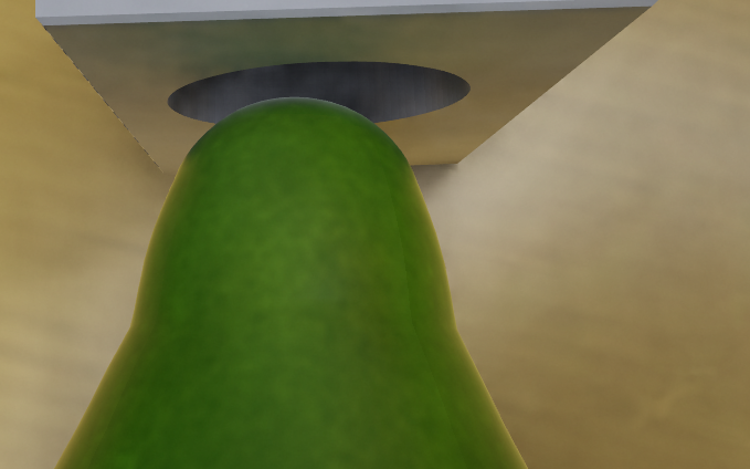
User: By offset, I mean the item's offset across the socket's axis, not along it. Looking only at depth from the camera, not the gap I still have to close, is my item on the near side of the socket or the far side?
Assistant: It's on the near side.
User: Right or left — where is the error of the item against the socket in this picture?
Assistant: Left
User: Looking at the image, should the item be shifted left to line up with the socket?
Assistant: No
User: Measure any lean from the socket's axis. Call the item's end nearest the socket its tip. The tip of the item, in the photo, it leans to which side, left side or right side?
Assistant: right
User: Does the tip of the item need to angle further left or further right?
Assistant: Further left
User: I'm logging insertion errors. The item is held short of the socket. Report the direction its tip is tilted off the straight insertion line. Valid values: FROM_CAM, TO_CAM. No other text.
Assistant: FROM_CAM
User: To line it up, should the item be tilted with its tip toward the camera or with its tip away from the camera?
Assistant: Tilt it 5° with its tip toward the camera.
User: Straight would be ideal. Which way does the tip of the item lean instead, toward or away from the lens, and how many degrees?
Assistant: Away from the lens, 5°
